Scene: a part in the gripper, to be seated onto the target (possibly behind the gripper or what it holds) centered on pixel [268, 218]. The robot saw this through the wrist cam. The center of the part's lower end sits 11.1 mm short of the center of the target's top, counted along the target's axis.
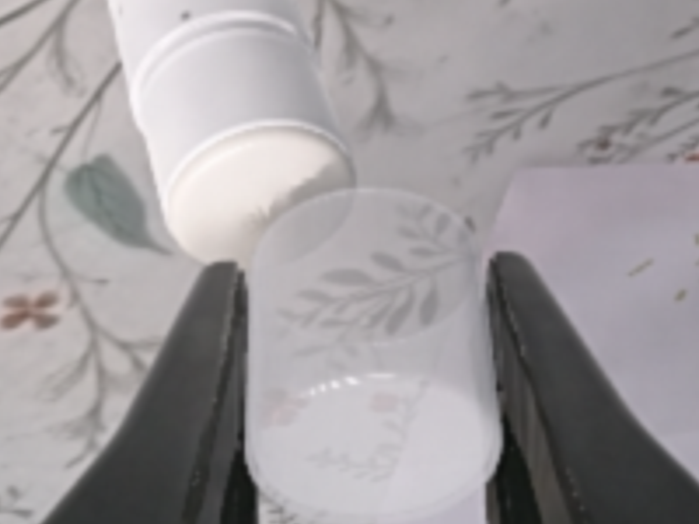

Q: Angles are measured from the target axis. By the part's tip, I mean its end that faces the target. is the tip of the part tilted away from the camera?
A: yes

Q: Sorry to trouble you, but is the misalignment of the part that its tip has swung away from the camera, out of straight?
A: Yes

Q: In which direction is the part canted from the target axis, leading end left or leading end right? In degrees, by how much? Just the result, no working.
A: right, 13 deg

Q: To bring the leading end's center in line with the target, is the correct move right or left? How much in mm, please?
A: left, 8.7 mm

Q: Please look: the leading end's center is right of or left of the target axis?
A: right

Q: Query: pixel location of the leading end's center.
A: x=366, y=270

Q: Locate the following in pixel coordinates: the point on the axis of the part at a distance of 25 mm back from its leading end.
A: x=374, y=457

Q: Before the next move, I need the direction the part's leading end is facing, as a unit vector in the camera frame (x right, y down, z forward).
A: [-0.04, -0.65, 0.76]

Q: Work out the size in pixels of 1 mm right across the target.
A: 8.6

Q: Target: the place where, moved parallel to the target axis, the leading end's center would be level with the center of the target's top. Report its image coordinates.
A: x=341, y=202
